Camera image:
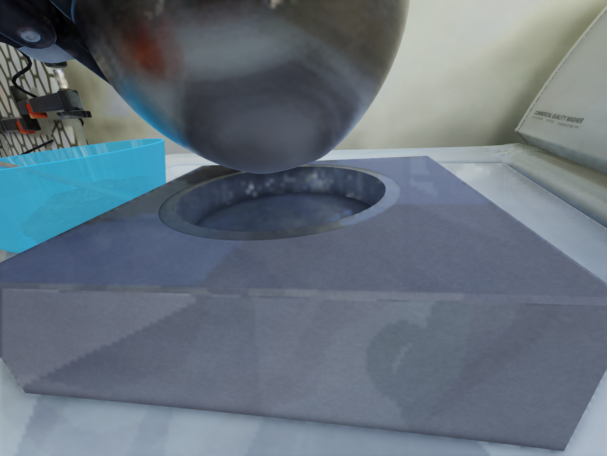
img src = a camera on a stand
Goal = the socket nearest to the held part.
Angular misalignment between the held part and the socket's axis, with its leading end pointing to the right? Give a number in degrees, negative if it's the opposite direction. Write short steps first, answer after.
Leading end at (289, 163)
50 mm back along its center line: (259, 44)
If it were straight, that would be at (278, 40)
The difference has a component of 18.9 px to the left
At about 2.43 px/mm, that's 18.9 / 2.43 = 7.8 mm
Its rear end leans asin(7.8 / 50) = 9° that way, so its leading end points to the right
Final answer: +9
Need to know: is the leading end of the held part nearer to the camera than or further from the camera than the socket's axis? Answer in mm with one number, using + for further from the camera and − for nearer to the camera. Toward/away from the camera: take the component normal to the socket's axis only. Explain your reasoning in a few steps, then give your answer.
Leading end at (289, 163), socket at (281, 188)
Gap along the axis ≈ 4.6 mm
Pushed straight in, it lands at (290, 172)
Its miss has a component of 15.2 px further from the camera
Scale that way ≈ 0.57 px/mm
Offset = 15.2 / 0.57 = 26.7 mm
Final answer: +26.7
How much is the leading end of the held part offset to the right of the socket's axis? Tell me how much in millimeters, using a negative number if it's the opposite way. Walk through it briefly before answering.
Leading end at (289, 163), socket at (281, 188)
Gap along the axis ≈ 4.6 mm
Pushed straight in, it lands at (290, 172)
Its miss has a component of 9.9 px to the right
Scale that way ≈ 2.25 px/mm
Offset = 9.9 / 2.25 = 4.4 mm
Final answer: +4.4
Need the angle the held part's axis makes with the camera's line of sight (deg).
82°
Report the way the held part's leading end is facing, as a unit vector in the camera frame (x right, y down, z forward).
[0.23, 0.90, 0.37]
